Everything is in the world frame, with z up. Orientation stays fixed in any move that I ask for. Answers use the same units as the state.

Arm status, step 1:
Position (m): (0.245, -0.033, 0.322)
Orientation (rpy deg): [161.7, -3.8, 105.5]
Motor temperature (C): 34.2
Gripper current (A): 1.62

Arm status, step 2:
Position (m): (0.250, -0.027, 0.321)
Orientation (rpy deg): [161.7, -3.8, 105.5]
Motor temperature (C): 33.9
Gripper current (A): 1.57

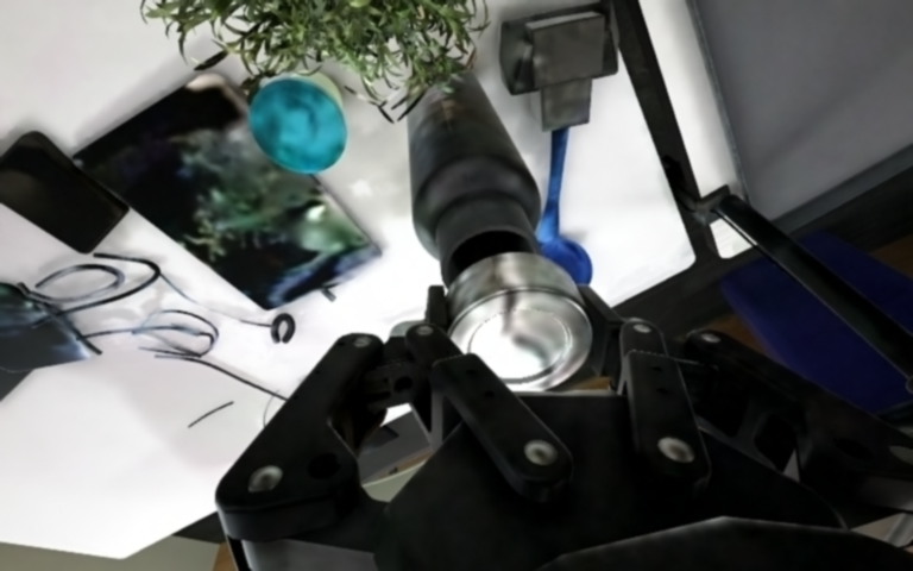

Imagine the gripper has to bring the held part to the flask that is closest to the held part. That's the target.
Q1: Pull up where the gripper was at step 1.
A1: (0.245, -0.033, 0.322)
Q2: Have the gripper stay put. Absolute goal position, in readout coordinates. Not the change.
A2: (0.250, -0.027, 0.321)
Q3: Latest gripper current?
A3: 1.57 A
